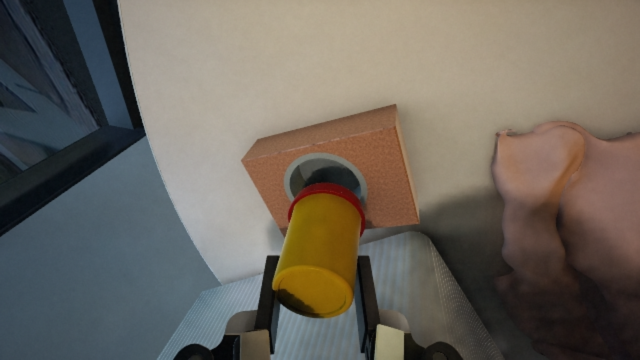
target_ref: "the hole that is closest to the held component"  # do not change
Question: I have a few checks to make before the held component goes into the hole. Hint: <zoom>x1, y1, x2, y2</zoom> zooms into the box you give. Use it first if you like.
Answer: <zoom>190, 110, 430, 350</zoom>
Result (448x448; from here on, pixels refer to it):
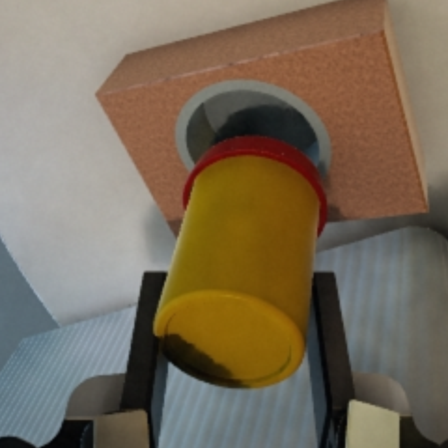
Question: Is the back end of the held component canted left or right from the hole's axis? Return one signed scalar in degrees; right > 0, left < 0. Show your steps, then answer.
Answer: Leading end at (257, 189)
50 mm back along its center line: (232, 321)
If it were straight, that would be at (219, 323)
The difference has a component of 11.5 px right
At about 4.11 px/mm, that's 11.5 / 4.11 = 2.8 mm
Its back end leans asin(2.8 / 50) = 3° that way, so its leading end points left
Answer: 3
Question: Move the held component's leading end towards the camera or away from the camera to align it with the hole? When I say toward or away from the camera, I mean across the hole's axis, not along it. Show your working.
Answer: Leading end at (257, 189), hole at (251, 148)
Gap along the axis ≈ 13.2 mm
Pushed straight in, it lands at (265, 163)
Its miss has a component of 10.3 px away from the camera
Scale that way ≈ 2.32 px/mm
Offset = 10.3 / 2.32 = 4.4 mm
Answer: towards
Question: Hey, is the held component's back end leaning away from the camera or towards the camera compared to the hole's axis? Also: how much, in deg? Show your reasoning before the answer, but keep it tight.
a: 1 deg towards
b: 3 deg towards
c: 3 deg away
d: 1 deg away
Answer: Leading end at (257, 189)
50 mm back along its center line: (232, 321)
If it were straight, that would be at (219, 323)
The difference has a component of 5.9 px towards the camera
At about 2.41 px/mm, that's 5.9 / 2.41 = 2.4 mm
Its back end leans asin(2.4 / 50) = 3° that way, so its leading end points away from the camera
Answer: b
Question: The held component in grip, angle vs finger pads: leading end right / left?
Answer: right
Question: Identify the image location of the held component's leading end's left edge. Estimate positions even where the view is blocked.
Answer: (193, 171)
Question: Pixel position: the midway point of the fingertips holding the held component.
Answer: (237, 290)
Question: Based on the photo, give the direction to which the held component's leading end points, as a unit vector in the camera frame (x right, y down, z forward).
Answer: [0.15, -0.55, 0.82]
